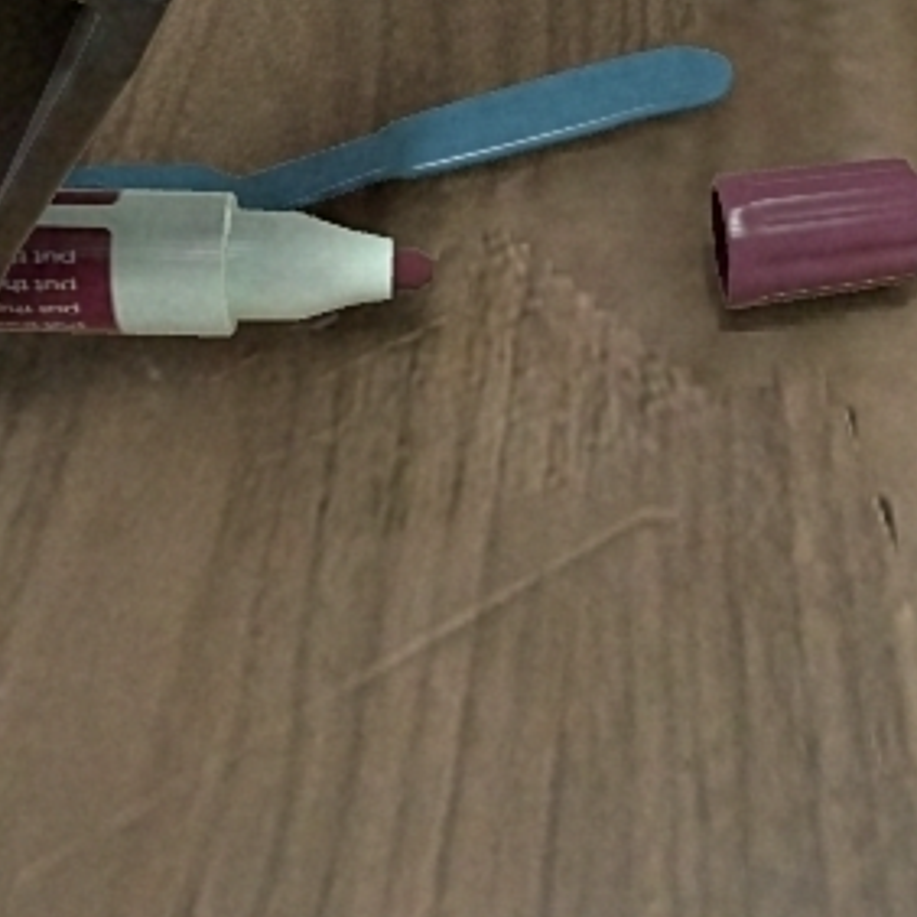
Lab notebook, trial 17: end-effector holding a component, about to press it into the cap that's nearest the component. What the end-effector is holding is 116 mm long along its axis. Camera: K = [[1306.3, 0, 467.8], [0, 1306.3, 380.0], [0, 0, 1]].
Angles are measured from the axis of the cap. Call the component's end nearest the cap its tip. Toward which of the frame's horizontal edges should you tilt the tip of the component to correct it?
Toward the top edge
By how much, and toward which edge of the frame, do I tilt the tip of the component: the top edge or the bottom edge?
9° toward the top edge
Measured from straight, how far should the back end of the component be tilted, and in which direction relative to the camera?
9°, away from the camera
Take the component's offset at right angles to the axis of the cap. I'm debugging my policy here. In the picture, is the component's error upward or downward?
Upward
